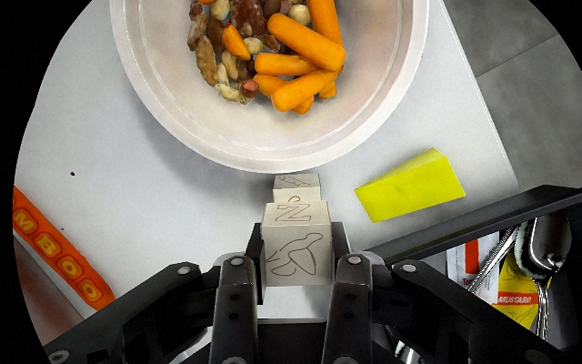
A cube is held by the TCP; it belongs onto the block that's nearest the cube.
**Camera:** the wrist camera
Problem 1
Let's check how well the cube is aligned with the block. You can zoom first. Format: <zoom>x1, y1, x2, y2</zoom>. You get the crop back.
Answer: <zoom>200, 120, 380, 300</zoom>
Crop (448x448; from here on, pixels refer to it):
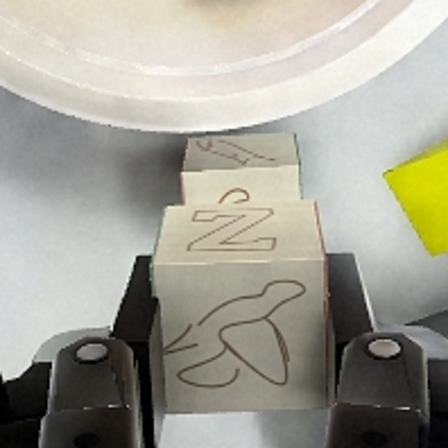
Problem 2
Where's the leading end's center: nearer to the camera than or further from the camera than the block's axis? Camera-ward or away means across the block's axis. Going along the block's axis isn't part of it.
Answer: nearer
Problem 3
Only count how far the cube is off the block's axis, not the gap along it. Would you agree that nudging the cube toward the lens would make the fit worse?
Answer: Yes
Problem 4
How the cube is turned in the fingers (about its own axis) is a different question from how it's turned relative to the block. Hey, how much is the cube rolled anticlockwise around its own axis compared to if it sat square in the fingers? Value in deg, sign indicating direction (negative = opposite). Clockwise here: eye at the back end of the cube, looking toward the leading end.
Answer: 1
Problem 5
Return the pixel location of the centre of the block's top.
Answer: (243, 222)
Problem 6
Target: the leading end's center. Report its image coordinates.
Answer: (243, 269)
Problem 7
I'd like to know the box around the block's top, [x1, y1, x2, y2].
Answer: [179, 164, 306, 279]
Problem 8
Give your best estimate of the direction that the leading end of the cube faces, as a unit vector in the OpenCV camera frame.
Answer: [0.02, -0.30, 0.95]
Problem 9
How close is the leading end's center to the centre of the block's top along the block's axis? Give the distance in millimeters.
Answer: 48.5 mm
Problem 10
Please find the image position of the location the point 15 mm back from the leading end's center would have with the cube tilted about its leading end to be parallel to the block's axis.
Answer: (242, 302)
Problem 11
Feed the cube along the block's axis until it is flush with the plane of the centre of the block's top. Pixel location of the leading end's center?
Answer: (244, 188)
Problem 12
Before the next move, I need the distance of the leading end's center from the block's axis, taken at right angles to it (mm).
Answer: 9.2
